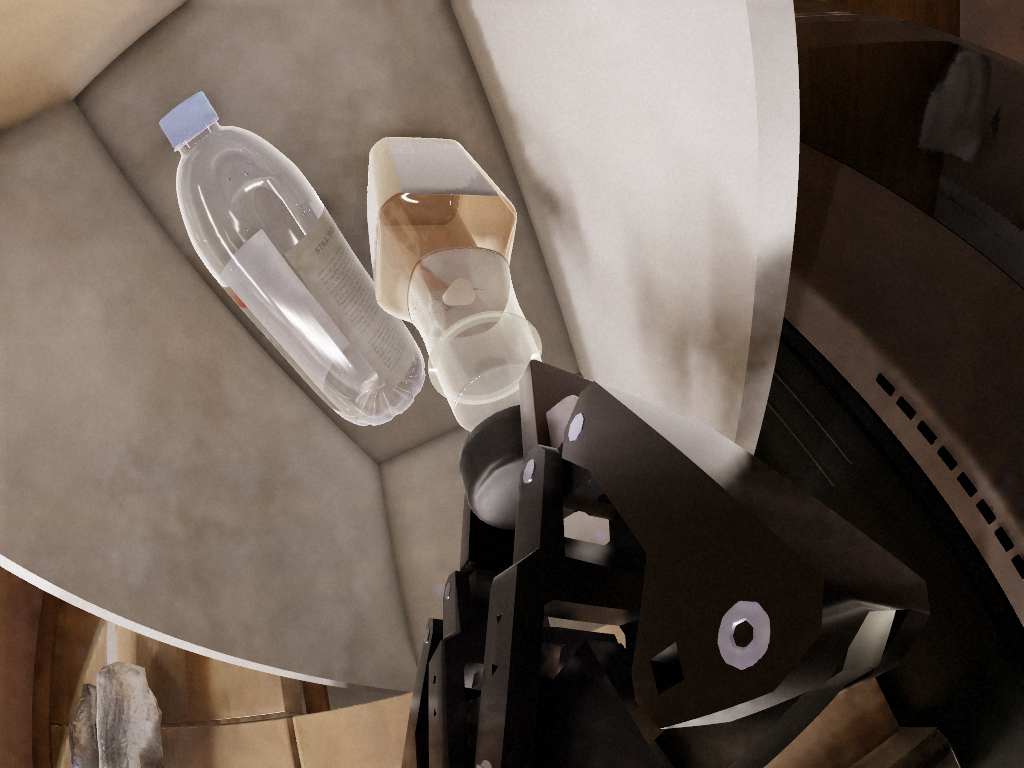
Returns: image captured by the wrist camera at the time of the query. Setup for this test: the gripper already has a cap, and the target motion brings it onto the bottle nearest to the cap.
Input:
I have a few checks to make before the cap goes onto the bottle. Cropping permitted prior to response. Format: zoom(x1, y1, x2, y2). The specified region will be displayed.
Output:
zoom(410, 340, 640, 570)
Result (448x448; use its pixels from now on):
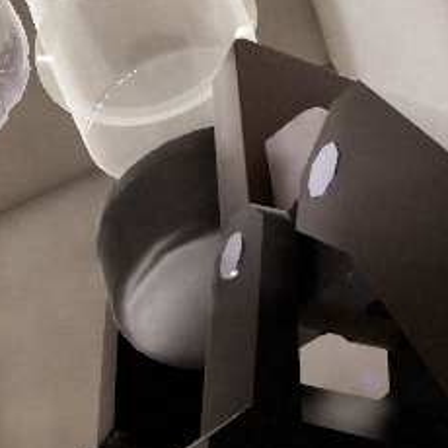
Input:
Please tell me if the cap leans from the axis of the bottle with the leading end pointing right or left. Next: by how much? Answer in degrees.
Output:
4° right
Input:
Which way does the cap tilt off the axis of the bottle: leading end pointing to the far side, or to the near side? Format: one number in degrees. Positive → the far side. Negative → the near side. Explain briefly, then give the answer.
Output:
Leading end at [223, 217]
10 mm back along its center line: [238, 267]
If it were straight, that would be at [245, 269]
The difference has a component of 4.0 px to the near side
At about 3.53 px/mm, that's 4.0 / 3.53 = 1.1 mm
Its back end leans asin(1.1 / 10) = 6° that way, so its leading end points to the far side
Answer: 6
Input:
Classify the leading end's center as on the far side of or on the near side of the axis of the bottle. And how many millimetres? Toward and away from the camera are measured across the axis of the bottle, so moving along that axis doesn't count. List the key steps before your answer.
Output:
Leading end at [223, 217], bottle at [182, 122]
Gap along the axis ≈ 14.1 mm
Pushed straight on, it lands at [197, 152]
Its miss has a component of 33.1 px to the far side
Scale that way ≈ 4.05 px/mm
Offset = 33.1 / 4.05 = 8.2 mm
Answer: 8.2 mm to the far side
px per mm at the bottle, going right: 6.4
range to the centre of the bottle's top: 14.0 cm
